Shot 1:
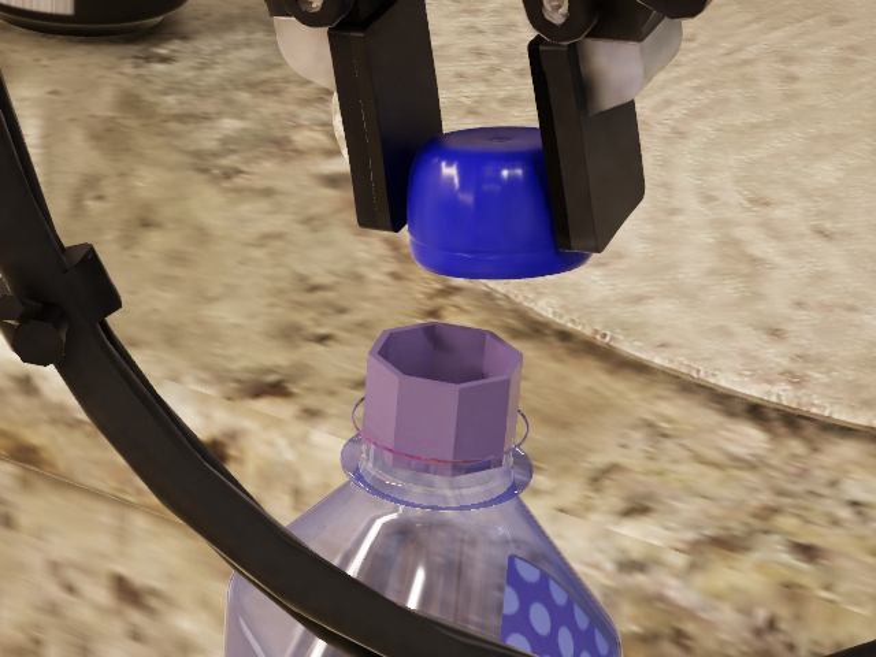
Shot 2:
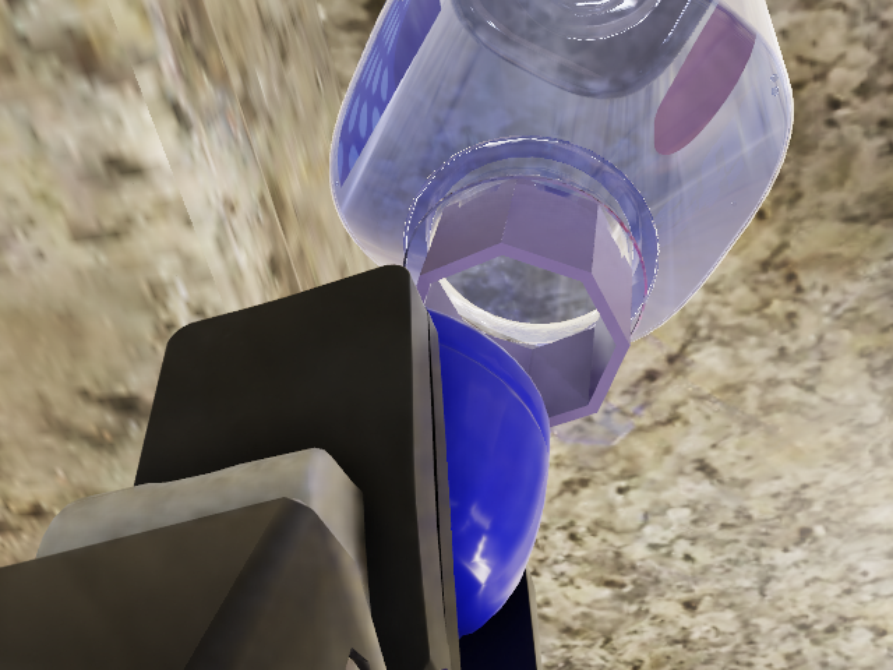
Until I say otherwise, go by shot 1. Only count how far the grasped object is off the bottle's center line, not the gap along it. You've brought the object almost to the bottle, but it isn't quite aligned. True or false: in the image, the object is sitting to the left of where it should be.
False
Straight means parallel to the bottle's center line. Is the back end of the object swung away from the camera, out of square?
Yes
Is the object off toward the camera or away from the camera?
away from the camera
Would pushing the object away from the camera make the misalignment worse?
Yes
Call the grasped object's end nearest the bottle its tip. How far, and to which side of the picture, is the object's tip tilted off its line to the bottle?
6.6° to the right
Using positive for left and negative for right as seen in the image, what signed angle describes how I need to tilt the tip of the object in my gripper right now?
6.6°
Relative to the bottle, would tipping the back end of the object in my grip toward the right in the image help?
Yes
